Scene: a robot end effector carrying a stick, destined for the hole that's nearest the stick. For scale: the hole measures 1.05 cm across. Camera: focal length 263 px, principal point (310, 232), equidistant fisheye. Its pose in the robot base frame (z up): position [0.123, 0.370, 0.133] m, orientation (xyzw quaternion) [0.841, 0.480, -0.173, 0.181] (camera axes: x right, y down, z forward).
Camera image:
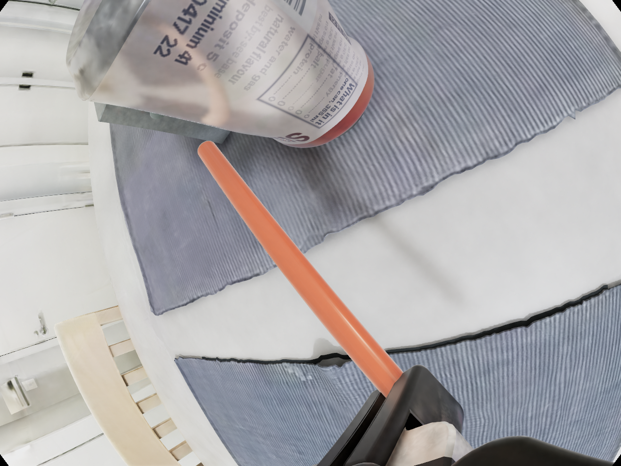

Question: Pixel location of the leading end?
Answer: (206, 148)
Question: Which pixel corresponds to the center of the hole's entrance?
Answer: (158, 110)
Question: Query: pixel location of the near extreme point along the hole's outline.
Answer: (154, 104)
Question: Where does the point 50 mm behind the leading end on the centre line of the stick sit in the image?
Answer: (270, 235)
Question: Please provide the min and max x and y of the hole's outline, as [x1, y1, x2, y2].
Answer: [149, 102, 167, 119]
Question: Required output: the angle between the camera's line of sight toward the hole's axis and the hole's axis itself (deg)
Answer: 37 degrees
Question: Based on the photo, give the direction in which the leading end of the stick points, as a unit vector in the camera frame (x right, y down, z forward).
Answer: [-0.61, -0.70, 0.37]
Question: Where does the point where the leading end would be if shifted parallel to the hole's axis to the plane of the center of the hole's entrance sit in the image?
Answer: (169, 95)
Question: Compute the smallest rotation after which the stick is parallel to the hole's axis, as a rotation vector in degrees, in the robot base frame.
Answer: [-2, 8, -6]
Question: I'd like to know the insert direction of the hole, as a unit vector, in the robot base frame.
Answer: [-0.98, -0.20, 0.00]
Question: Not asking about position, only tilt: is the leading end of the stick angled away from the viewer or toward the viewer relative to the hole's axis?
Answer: Away
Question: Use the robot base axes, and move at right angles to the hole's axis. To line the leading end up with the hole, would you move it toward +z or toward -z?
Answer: +z
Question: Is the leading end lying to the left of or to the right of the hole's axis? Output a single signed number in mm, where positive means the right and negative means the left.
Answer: 8.9
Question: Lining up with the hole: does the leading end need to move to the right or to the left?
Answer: Left
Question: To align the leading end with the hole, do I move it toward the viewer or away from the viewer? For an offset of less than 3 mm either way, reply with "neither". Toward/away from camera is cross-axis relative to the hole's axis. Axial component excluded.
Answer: Away
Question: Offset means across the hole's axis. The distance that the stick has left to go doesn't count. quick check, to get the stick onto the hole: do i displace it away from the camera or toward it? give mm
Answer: away from the camera, 5.1 mm
